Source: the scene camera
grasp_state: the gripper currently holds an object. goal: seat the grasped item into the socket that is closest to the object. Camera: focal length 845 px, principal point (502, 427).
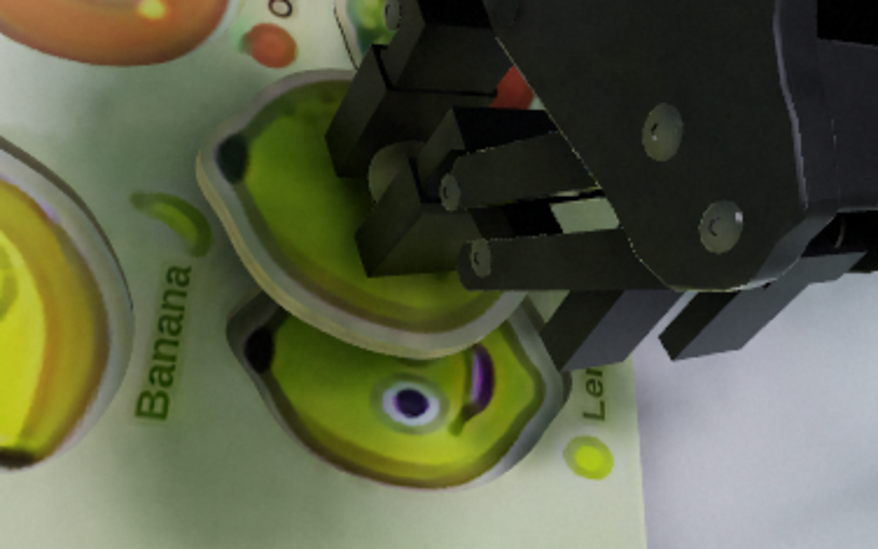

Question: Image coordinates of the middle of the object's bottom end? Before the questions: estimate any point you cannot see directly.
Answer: (384, 216)
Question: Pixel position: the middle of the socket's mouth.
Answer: (411, 349)
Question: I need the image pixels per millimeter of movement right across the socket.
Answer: 6.0
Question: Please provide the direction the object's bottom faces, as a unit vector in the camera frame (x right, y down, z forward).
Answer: [-0.47, 0.30, 0.83]
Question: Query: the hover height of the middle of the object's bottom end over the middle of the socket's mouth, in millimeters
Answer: 11.2 mm
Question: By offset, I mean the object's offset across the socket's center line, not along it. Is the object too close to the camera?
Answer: No.
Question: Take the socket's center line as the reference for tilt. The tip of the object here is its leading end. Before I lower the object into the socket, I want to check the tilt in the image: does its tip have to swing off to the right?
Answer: Yes
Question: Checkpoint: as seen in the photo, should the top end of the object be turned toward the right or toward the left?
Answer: left
